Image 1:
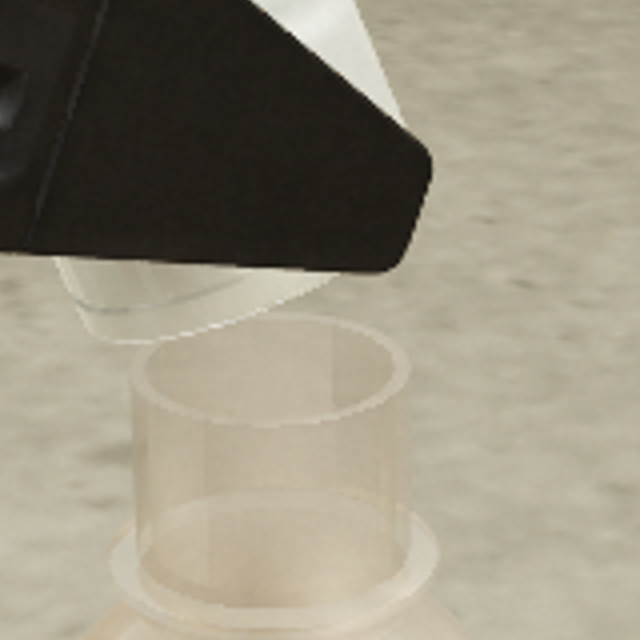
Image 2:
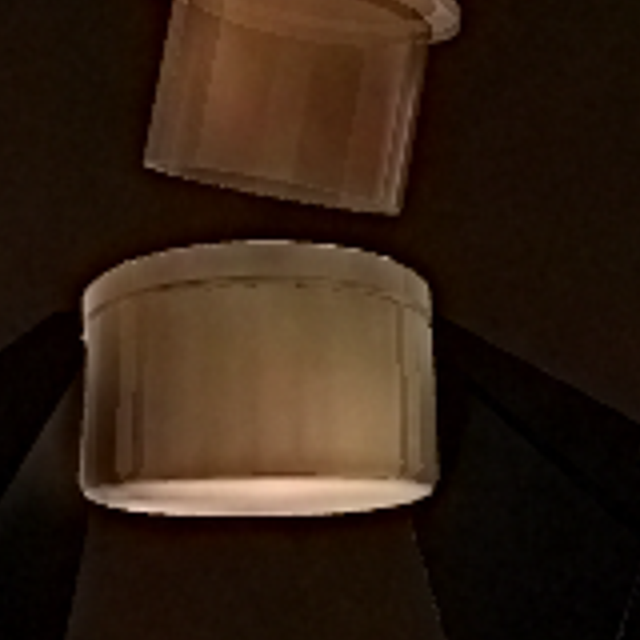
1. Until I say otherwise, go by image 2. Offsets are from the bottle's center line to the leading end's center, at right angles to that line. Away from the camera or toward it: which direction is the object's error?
Toward the camera.

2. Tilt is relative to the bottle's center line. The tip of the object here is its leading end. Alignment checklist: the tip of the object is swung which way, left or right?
left

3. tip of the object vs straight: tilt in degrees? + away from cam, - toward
+19°

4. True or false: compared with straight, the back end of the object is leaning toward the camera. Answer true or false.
true

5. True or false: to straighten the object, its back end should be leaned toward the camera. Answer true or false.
false
